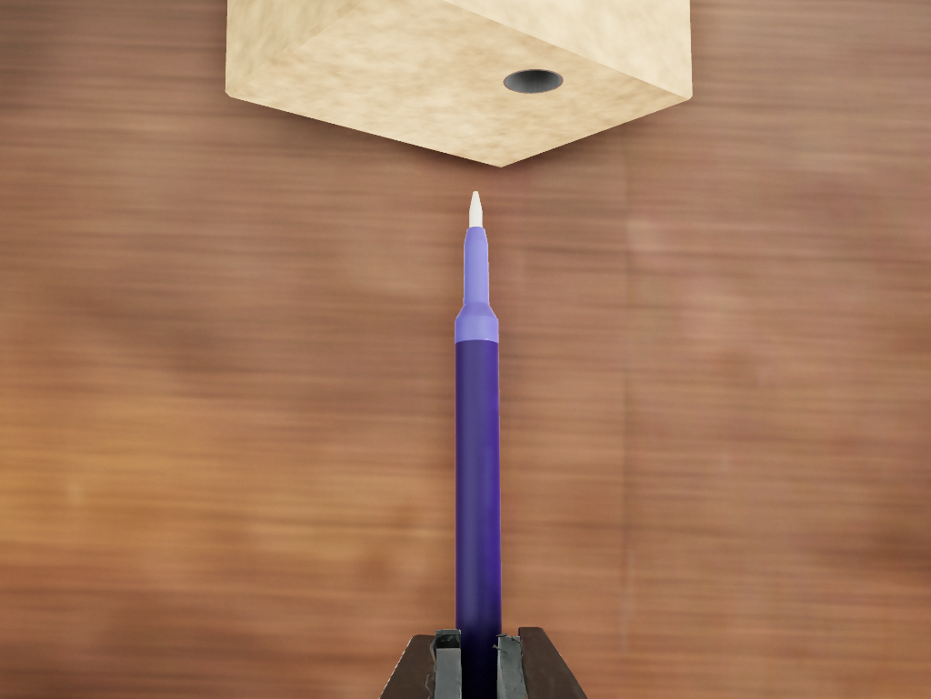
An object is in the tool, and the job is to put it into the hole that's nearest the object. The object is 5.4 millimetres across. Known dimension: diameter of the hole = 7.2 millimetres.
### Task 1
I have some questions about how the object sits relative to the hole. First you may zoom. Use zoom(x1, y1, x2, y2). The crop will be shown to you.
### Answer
zoom(280, 0, 750, 470)
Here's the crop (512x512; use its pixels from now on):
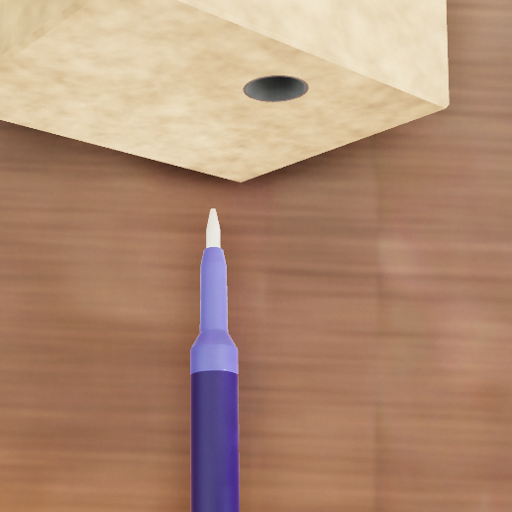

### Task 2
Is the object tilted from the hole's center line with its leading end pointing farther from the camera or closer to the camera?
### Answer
farther

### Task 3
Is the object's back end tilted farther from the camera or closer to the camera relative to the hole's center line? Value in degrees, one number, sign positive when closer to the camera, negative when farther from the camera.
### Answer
7

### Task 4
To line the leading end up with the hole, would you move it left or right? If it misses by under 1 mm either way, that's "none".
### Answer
right

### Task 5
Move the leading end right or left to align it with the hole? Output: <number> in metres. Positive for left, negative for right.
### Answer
-0.008

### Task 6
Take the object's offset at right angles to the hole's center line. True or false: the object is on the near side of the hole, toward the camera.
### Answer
True

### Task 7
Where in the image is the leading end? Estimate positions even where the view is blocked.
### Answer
[213, 209]

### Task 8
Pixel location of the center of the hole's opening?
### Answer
[275, 89]

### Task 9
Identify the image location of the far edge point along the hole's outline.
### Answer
[274, 100]

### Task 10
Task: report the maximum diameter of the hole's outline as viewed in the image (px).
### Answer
59

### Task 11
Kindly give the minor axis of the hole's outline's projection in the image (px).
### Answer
24

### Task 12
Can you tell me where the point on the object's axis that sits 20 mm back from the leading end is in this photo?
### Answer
[214, 375]

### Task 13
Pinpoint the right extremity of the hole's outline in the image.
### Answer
[305, 88]

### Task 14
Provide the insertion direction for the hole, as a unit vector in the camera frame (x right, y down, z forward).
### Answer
[0.00, -1.00, 0.10]

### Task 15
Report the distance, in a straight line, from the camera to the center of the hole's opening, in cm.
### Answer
11.9 cm

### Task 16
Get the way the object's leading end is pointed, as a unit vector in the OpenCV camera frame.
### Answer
[0.00, -0.97, 0.22]

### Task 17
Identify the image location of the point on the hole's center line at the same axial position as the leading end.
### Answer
[277, 215]

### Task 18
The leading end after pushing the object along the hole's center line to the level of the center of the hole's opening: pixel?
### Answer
[212, 80]
